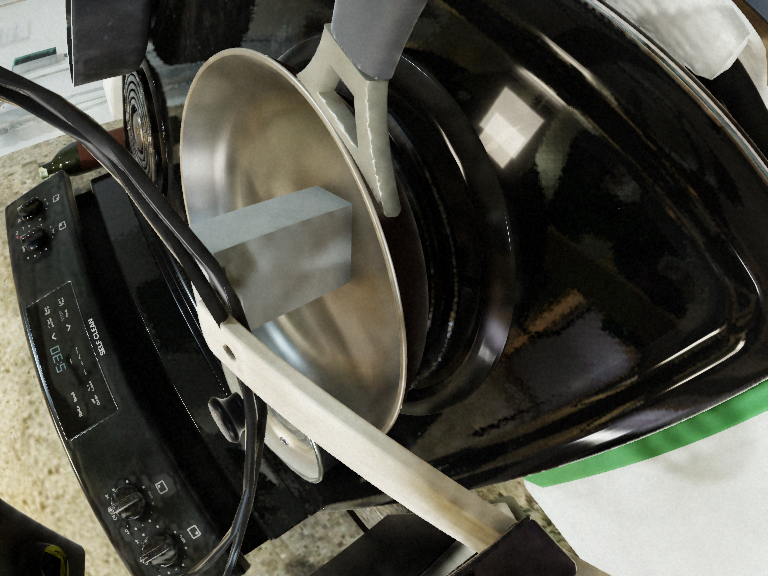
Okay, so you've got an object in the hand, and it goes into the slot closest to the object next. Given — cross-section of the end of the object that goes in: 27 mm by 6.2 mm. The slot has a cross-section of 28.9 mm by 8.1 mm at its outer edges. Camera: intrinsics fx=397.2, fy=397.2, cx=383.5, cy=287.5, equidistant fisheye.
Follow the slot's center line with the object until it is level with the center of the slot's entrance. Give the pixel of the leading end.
x=203, y=317
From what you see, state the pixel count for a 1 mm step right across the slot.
2.4
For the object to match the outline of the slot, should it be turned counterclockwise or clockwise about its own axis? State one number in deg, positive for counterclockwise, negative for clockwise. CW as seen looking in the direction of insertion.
-1
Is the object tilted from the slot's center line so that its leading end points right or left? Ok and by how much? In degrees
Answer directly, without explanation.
6° left
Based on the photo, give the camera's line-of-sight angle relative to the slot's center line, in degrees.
40
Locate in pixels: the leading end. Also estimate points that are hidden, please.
x=204, y=319
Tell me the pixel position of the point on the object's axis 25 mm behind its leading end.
x=241, y=353
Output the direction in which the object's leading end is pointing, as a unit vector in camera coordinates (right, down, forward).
[-0.79, -0.45, 0.41]
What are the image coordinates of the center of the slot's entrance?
x=232, y=294
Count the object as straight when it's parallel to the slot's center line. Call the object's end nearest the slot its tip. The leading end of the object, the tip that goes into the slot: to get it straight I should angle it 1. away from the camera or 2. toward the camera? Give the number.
1
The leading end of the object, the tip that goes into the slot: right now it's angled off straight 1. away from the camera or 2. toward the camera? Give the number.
2
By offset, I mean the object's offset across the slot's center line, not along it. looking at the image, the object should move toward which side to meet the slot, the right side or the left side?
the right side
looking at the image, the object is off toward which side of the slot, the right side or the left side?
the left side
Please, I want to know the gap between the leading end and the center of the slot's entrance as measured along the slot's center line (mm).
1
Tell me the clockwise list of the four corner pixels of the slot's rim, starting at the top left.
x=217, y=268, x=235, y=261, x=245, y=318, x=229, y=325
